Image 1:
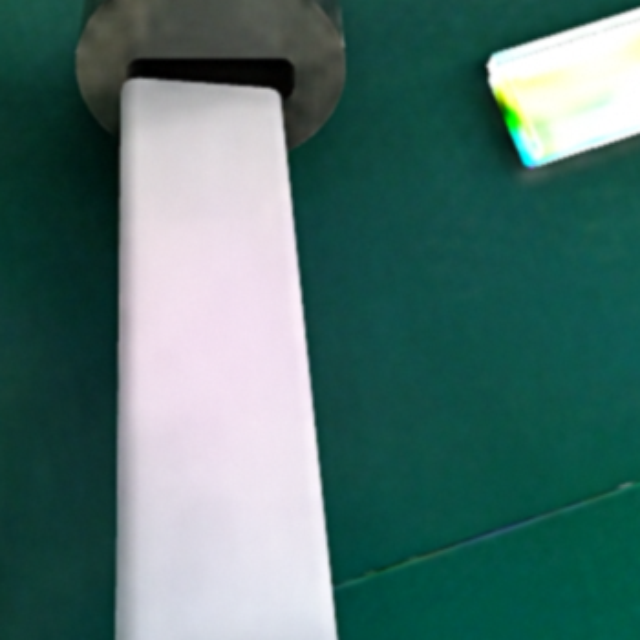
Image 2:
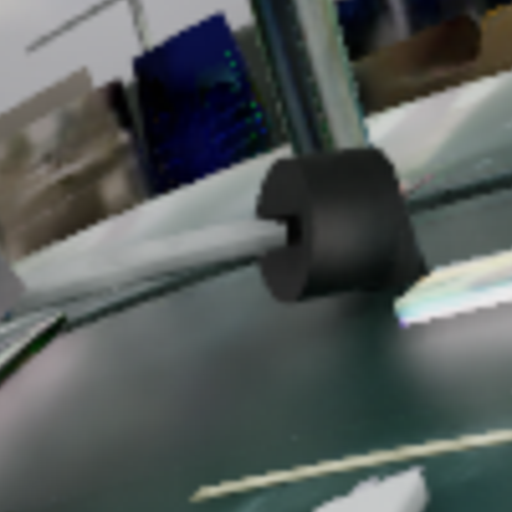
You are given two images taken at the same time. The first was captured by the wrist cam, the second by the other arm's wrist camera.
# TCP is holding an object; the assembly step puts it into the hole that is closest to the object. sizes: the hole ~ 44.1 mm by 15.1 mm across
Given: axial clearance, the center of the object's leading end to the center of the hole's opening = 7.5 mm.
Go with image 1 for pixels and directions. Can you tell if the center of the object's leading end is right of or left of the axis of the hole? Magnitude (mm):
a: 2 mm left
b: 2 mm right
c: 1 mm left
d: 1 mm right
a
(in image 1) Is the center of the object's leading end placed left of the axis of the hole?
Yes
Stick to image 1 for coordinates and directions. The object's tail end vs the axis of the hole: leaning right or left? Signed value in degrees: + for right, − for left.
+3
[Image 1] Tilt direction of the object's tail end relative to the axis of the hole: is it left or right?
Right
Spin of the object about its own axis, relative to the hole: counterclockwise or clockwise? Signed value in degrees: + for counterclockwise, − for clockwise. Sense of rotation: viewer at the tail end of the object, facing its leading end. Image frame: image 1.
-9
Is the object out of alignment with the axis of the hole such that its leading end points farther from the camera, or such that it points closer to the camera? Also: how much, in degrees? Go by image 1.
1 degree closer
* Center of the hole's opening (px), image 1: (210, 80)
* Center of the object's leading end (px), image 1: (201, 100)
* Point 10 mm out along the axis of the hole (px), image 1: (210, 108)
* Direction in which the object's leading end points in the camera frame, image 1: [-0.05, -0.87, 0.49]
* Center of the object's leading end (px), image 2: (267, 233)
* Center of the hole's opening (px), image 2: (282, 231)
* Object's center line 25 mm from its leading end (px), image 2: (223, 243)
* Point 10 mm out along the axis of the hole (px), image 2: (264, 234)
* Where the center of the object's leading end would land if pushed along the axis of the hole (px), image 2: (280, 230)
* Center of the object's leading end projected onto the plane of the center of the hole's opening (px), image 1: (201, 79)
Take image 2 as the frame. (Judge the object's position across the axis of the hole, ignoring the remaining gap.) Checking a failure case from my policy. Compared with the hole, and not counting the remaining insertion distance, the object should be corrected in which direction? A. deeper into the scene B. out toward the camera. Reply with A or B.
B
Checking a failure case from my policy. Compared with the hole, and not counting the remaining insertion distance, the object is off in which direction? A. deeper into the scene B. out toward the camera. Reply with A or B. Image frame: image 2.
A
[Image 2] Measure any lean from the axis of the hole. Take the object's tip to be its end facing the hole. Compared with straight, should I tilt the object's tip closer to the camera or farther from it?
Closer to the camera.
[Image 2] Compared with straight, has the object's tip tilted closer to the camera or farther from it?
Farther from the camera.
